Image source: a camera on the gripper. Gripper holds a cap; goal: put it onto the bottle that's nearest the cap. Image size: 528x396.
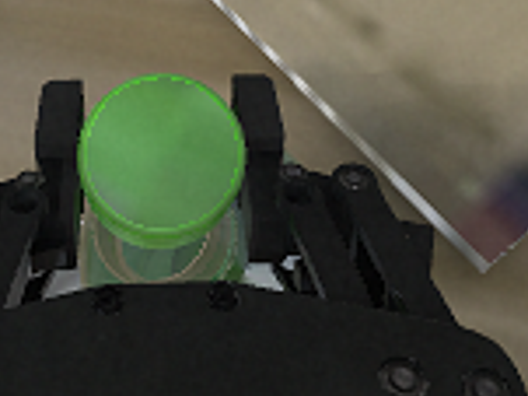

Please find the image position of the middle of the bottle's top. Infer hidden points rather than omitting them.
(153, 222)
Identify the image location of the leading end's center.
(159, 168)
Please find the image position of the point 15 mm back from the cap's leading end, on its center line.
(159, 153)
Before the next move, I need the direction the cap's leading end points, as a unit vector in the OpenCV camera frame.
[0.00, 0.35, 0.94]
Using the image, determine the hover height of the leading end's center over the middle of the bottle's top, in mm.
4.7 mm
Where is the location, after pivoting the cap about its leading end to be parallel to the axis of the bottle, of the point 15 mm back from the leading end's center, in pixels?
(138, 152)
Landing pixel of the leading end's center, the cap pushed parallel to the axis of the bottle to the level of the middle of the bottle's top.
(165, 173)
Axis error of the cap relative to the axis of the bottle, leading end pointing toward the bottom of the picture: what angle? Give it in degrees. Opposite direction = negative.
-1
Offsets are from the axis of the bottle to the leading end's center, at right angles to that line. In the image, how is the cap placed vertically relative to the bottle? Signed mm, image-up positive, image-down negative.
+9.3 mm
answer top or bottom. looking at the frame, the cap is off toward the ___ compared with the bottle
top
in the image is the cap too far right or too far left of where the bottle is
too far right
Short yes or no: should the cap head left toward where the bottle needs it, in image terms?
Yes
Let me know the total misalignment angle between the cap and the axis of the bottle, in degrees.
15°
